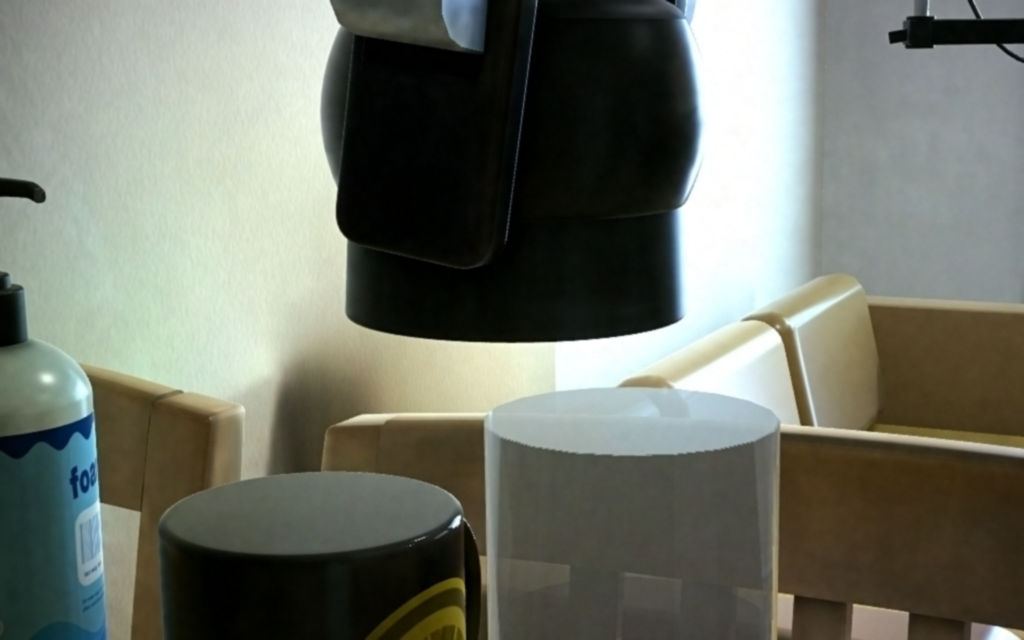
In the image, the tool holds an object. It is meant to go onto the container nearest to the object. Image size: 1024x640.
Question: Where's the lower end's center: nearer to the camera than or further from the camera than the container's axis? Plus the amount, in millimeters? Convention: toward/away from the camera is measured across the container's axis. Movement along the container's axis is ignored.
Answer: Nearer, 0.8 mm

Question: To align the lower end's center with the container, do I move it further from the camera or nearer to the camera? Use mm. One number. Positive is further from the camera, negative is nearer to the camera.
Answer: 0.8

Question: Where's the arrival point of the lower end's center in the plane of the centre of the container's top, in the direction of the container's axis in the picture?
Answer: [517, 419]

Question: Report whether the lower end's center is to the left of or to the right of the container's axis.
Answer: Left

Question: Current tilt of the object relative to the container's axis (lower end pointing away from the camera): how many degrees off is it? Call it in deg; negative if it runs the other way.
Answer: 0

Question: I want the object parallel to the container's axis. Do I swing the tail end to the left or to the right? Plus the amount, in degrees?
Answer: Left, 1°

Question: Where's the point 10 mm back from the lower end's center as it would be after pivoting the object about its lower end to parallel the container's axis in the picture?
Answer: [514, 241]

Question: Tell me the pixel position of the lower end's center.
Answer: [515, 312]

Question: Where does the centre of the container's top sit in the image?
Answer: [630, 417]

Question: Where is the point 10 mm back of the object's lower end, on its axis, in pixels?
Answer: [515, 241]

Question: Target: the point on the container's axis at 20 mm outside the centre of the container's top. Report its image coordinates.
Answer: [630, 278]
